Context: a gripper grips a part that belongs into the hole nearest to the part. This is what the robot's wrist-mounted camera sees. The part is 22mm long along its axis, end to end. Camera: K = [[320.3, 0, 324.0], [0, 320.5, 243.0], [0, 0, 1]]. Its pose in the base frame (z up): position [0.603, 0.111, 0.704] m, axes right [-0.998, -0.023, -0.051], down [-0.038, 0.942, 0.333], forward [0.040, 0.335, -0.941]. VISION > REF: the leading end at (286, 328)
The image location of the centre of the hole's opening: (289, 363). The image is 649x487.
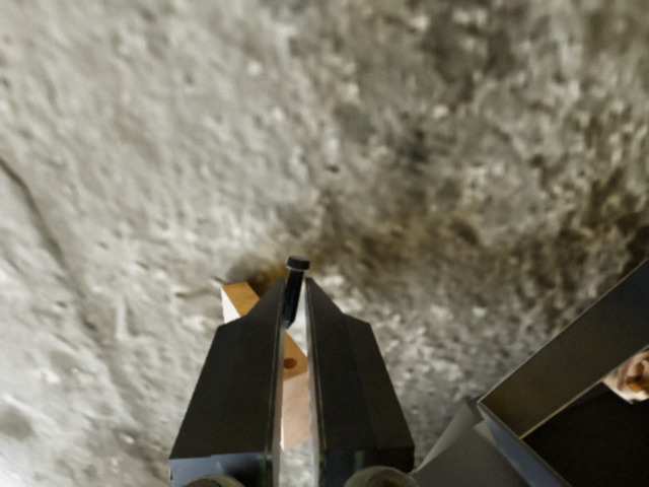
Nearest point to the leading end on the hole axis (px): (288, 320)

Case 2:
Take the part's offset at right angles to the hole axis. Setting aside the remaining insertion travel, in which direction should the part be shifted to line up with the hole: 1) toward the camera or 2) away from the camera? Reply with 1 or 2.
2

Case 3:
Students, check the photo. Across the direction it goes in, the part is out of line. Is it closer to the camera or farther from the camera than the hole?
Closer

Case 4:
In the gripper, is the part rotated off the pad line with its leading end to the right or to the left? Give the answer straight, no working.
Left
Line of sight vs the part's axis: 68°

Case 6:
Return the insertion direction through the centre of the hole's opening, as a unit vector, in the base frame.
[-0.01, 1.00, 0.00]
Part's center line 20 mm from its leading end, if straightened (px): (284, 268)
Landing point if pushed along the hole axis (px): (287, 373)
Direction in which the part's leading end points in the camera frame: [-0.19, 0.98, 0.11]

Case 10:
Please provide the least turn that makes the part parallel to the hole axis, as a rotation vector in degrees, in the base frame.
[-14, 0, 9]
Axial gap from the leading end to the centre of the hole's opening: 17 mm

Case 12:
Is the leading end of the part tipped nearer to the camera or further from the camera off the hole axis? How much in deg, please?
Nearer, 12°

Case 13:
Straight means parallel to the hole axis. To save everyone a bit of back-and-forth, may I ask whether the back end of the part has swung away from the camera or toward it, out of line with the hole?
Away

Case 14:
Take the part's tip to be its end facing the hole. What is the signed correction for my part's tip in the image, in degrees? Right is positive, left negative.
12°

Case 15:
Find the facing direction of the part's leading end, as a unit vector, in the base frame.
[0.16, 0.96, 0.24]
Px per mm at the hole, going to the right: 3.0
